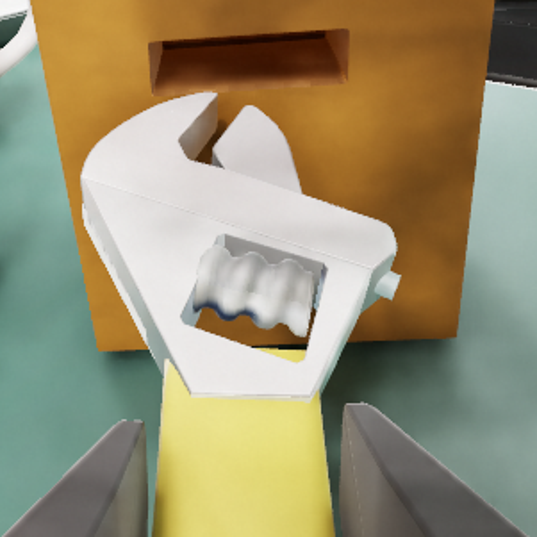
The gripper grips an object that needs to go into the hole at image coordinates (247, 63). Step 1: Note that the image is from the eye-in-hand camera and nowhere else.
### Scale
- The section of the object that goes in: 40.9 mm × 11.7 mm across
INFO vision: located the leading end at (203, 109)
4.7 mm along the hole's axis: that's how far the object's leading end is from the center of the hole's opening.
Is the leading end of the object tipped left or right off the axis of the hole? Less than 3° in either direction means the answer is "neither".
neither

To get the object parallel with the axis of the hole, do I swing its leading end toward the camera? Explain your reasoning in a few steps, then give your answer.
Leading end at (203, 109)
50 mm back along its center line: (195, 320)
If it were straight, that would be at (195, 262)
The difference has a component of 64.2 px away from the camera
At about 5.62 px/mm, that's 64.2 / 5.62 = 11.4 mm
Its rear end leans asin(11.4 / 50) = 13° that way, so its leading end points toward the camera
Answer: No

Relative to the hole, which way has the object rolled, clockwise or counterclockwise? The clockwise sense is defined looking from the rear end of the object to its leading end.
Clockwise

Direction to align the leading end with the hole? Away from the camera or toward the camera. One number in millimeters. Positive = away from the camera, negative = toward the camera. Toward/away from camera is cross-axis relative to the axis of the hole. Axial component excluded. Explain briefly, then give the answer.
Leading end at (203, 109), hole at (247, 63)
Gap along the axis ≈ 4.7 mm
Pushed straight in, it lands at (203, 100)
Its miss has a component of 35.6 px away from the camera
Scale that way ≈ 4.39 px/mm
Offset = 35.6 / 4.39 = 8.1 mm
Answer: -8.1

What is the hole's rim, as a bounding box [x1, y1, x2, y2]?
[145, 27, 349, 96]

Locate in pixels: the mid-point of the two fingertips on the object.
(242, 460)

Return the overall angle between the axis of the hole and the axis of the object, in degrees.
13°
